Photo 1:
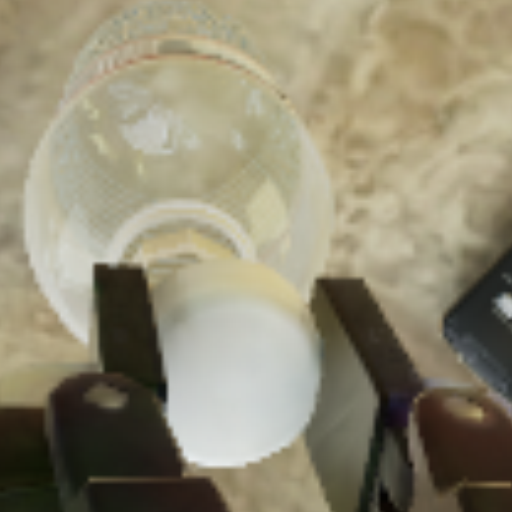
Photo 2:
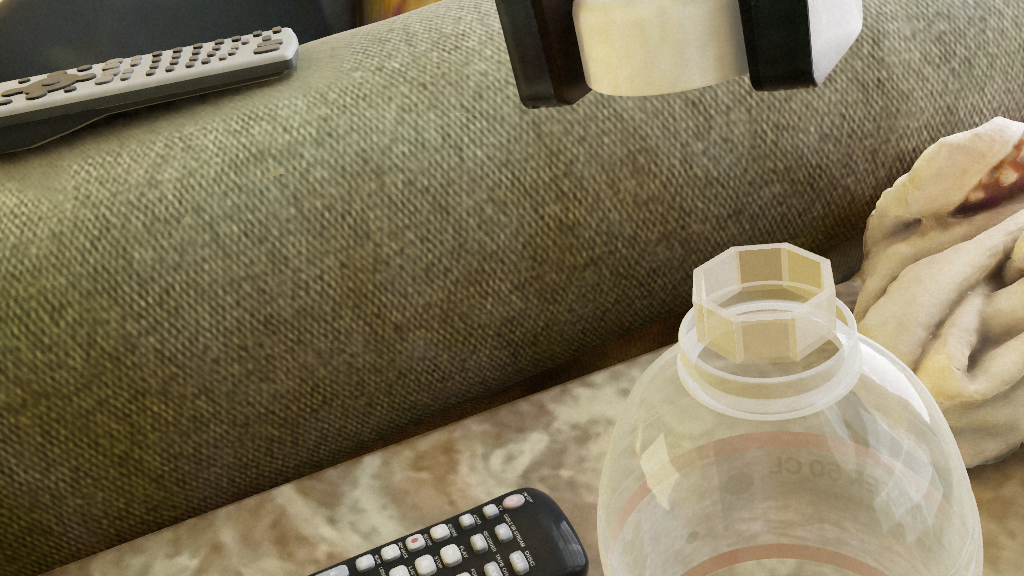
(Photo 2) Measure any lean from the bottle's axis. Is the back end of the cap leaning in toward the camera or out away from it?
away
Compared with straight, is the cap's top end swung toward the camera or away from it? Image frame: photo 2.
The top end is swung away from the camera.
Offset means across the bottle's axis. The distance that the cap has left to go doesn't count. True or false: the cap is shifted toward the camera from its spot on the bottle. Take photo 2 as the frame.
True
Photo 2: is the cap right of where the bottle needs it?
no
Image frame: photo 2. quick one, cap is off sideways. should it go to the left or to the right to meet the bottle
to the right
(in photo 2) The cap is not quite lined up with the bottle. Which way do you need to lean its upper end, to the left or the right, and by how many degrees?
To the right, 4.1°
